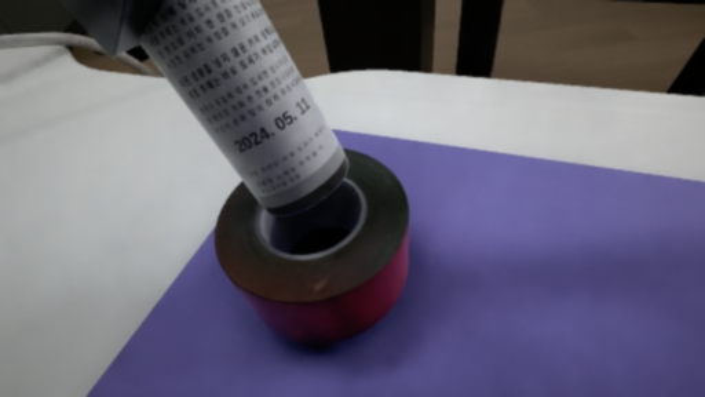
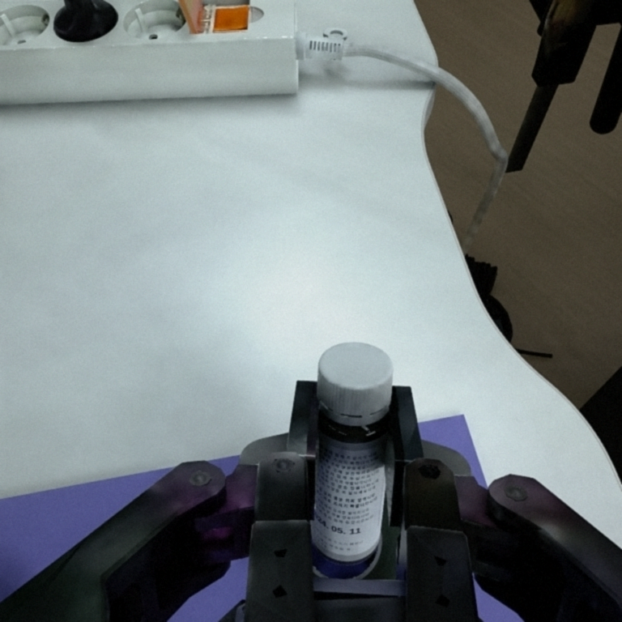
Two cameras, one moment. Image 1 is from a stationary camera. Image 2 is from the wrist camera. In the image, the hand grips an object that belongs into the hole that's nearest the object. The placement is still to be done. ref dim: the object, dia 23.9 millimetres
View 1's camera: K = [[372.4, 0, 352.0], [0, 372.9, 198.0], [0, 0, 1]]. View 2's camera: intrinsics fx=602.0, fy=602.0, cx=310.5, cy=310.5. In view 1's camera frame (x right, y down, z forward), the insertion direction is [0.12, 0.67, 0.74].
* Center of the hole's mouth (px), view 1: (310, 211)
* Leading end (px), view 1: (309, 187)
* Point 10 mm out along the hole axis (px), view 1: (301, 185)
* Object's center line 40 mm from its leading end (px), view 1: (207, 31)
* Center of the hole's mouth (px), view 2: (340, 538)
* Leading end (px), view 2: (345, 537)
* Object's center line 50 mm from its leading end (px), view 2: (351, 435)
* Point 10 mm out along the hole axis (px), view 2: (340, 533)
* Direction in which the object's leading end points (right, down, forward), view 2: [-0.01, 0.83, 0.56]
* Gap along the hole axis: 8 mm
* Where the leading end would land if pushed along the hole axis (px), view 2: (345, 540)
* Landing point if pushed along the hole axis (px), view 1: (315, 208)
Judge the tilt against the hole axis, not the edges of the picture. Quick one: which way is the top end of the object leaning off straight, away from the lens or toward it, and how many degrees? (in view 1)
Away from the lens, 22°
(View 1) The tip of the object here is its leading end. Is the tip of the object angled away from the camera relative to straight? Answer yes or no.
no
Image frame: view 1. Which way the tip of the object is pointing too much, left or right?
It points too much to the right.
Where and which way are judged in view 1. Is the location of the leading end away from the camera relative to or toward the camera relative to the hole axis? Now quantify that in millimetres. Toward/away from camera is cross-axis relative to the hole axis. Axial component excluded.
0 mm
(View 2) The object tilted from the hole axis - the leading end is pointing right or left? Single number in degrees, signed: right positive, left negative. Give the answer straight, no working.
-3
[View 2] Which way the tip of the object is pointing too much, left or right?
It points too much to the left.
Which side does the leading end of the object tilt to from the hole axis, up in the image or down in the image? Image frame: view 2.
Down
